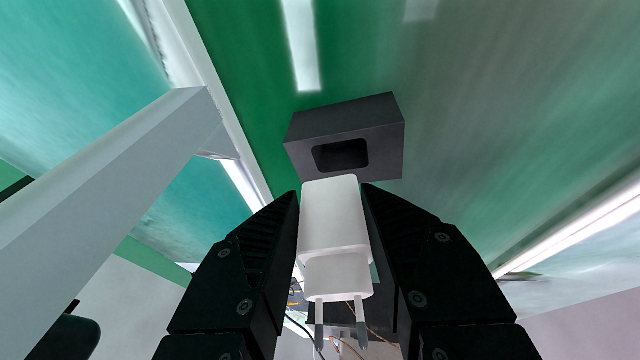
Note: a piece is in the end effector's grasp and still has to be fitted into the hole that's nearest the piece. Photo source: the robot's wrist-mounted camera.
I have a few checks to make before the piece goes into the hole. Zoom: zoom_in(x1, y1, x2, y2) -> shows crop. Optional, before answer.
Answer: zoom_in(160, 50, 470, 360)
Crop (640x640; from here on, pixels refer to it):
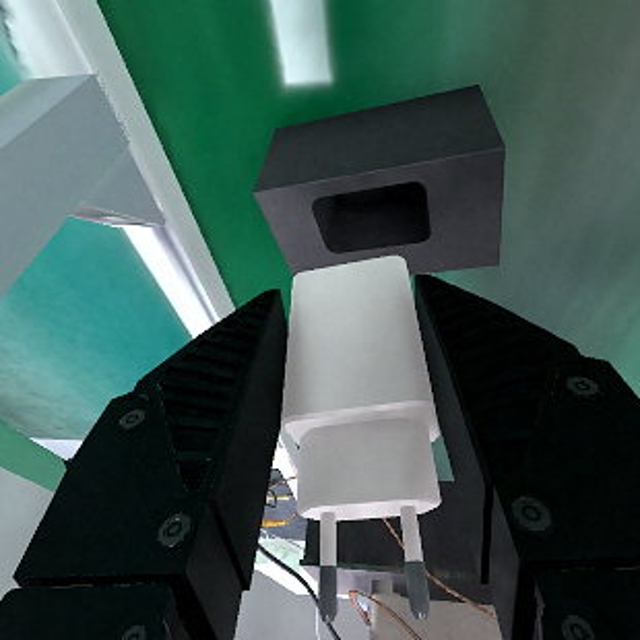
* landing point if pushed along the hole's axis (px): x=356, y=226
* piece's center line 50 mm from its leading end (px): x=361, y=424
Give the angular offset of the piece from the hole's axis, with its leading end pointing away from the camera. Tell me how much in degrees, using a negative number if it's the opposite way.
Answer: 1
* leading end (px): x=353, y=286
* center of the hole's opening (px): x=372, y=221
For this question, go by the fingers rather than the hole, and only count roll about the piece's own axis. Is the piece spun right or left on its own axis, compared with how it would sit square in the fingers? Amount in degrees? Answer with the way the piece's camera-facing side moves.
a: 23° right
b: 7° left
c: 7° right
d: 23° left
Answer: b
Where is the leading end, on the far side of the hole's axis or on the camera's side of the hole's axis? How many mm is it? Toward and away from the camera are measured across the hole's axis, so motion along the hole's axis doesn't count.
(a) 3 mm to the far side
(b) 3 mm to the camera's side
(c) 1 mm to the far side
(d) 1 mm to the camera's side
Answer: a
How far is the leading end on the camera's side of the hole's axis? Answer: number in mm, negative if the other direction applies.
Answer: -3
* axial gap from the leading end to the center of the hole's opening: 32 mm
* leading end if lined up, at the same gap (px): x=371, y=280
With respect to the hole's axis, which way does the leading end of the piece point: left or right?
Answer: left
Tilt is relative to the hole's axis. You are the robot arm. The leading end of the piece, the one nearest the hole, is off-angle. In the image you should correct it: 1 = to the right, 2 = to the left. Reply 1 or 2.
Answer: 1
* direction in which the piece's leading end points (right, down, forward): [-0.01, -0.71, 0.71]
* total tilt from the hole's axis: 5°
